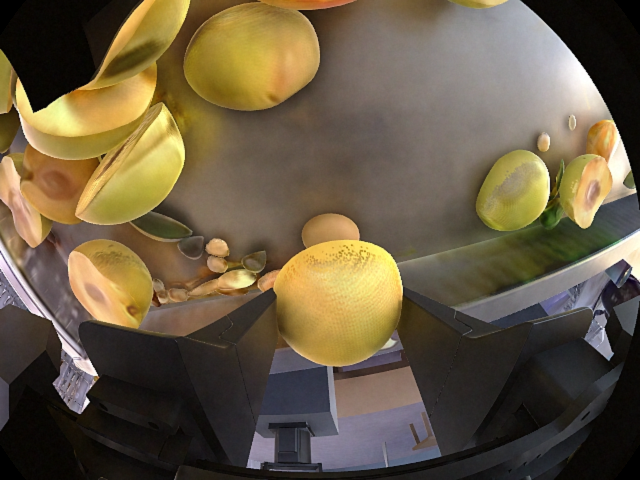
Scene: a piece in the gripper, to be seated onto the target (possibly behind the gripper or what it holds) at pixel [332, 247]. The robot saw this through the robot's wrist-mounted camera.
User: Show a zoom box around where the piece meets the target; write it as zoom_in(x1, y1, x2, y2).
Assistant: zoom_in(180, 190, 410, 420)
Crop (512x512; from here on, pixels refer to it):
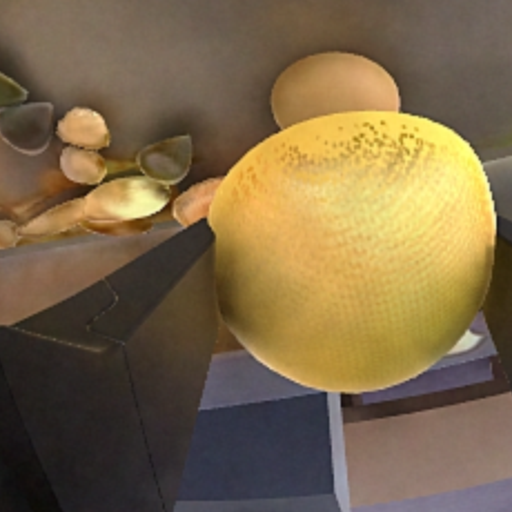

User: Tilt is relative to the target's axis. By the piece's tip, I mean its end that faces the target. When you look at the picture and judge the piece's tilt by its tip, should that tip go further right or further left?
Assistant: The tip should go further left.

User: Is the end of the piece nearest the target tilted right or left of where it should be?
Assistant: right

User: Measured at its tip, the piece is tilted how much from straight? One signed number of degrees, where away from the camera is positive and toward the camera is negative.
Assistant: -3°

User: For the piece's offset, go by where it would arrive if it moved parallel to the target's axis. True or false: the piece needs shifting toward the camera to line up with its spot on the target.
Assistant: True

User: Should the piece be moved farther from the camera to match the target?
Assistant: No
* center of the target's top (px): (340, 128)
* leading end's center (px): (356, 237)
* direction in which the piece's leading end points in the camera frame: [-0.01, -0.58, 0.81]
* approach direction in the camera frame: [-0.05, -0.54, 0.84]
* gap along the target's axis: 34.6 mm
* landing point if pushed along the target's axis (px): (340, 136)
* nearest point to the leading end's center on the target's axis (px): (355, 228)
